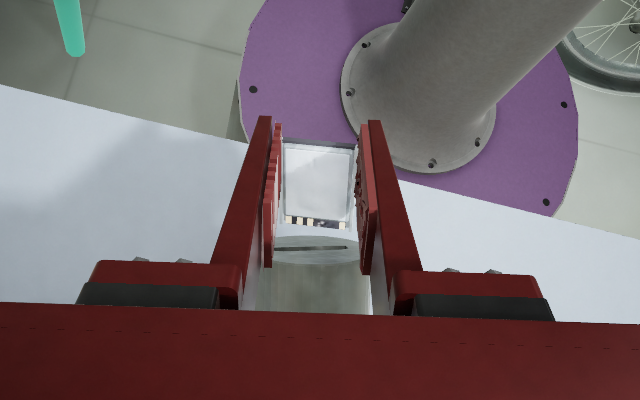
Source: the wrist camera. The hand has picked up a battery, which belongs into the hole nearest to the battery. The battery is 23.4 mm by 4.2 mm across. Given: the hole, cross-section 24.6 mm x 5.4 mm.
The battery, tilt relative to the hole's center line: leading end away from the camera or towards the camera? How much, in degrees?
27° away

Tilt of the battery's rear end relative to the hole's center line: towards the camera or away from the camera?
towards

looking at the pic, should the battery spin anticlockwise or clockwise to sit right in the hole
anticlockwise

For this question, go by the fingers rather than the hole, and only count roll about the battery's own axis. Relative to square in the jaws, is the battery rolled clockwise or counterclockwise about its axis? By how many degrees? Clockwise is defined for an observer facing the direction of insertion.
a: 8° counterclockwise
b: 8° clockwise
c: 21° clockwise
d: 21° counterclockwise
b
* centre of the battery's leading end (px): (316, 225)
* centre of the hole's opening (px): (310, 248)
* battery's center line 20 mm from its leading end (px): (317, 174)
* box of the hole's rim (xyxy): [272, 245, 348, 251]
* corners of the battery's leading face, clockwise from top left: (281, 218), (352, 227), (351, 233), (279, 224)
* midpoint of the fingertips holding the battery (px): (318, 151)
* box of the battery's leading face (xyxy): [279, 218, 352, 233]
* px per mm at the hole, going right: 3.1
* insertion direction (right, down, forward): [-0.03, 0.99, 0.16]
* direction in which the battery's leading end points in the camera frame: [-0.03, 0.81, 0.59]
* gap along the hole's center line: 7.5 mm
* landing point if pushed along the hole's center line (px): (315, 248)
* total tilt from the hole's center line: 27°
